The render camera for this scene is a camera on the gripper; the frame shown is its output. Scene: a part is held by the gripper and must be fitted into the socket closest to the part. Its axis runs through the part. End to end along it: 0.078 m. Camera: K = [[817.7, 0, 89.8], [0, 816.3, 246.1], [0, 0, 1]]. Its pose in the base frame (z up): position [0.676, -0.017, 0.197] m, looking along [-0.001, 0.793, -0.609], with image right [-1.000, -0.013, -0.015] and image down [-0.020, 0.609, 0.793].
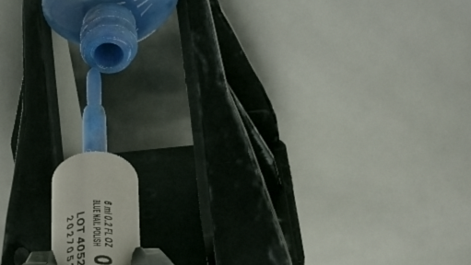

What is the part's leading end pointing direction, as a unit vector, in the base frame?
[0.02, 0.03, -1.00]
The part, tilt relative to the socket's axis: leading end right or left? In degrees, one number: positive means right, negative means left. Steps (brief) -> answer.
Leading end at (93, 70)
50 mm back along its center line: (95, 244)
If it were straight, that would be at (90, 249)
The difference has a component of 5.2 px right
At about 5.47 px/mm, that's 5.2 / 5.47 = 1.0 mm
Its back end leans asin(1.0 / 50) = 1° that way, so its leading end points left
Final answer: -1
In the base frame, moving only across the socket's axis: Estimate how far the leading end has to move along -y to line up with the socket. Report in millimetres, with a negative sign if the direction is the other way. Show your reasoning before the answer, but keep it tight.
Move right ≈ 3.2 mm, along [-1.00, -0.02, 0.00]
Move farther from the camera ≈ -3.4 mm, along [-0.02, 1.00, 0.00]
y: 3.2 × -0.02 + -3.4 × 1.0 = -3.5 mm
Final answer: 3.5
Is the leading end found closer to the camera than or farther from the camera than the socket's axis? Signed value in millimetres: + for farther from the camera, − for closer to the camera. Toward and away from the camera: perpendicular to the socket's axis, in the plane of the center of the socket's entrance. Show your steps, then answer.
Leading end at (93, 70), socket at (108, 54)
Gap along the axis ≈ 1.1 mm
Pushed straight in, it lands at (93, 66)
Its miss has a component of 12.0 px farther from the camera
Scale that way ≈ 3.58 px/mm
Offset = 12.0 / 3.58 = 3.4 mm
Final answer: 3.4
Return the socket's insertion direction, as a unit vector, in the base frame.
[0.00, 0.00, -1.00]
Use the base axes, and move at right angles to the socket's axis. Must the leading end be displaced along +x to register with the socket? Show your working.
Move right ≈ 3.2 mm, along [-1.00, -0.02, 0.00]
Move farther from the camera ≈ -3.4 mm, along [-0.02, 1.00, 0.00]
x: 3.2 × -1.0 + -3.4 × -0.02 = -3.1 mm
Final answer: no
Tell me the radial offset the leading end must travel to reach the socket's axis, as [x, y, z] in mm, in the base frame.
[-3.2, -3.4, 0.0]
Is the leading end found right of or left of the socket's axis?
left
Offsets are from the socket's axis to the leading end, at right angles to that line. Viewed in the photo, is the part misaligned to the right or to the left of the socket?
Left
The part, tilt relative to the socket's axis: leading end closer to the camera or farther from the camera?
farther
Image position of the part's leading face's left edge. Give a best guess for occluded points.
(87, 70)
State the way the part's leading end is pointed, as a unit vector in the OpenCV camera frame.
[0.00, -0.77, 0.63]
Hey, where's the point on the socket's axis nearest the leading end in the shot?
(108, 58)
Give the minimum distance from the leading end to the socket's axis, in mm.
4.6
